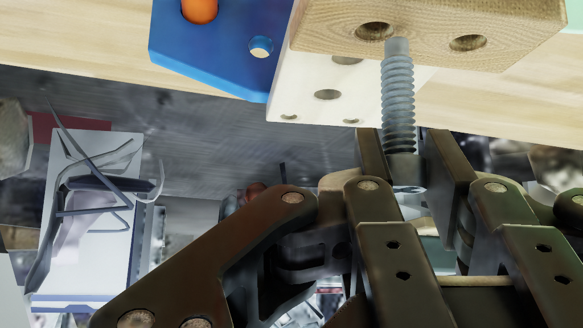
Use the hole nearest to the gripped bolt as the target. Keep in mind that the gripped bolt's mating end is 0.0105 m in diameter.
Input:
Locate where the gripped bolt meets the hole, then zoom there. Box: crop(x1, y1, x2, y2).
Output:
crop(290, 0, 450, 160)
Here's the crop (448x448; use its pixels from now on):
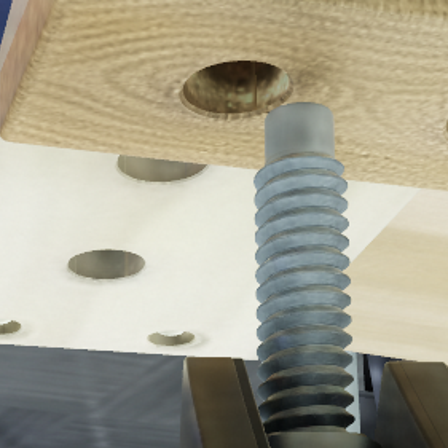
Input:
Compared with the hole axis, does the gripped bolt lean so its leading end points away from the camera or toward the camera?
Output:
toward
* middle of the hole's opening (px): (236, 90)
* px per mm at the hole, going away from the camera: 4.1
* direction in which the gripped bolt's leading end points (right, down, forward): [0.02, -0.98, 0.21]
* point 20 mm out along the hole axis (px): (240, 237)
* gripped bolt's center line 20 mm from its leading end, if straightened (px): (305, 265)
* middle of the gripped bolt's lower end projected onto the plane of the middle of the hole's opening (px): (297, 83)
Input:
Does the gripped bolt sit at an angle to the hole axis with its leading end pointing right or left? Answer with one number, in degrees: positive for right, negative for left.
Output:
+1
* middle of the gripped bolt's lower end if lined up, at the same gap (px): (237, 122)
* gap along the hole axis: 4.4 mm
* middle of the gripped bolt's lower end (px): (298, 115)
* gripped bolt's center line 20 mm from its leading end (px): (302, 269)
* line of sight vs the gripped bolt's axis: 65°
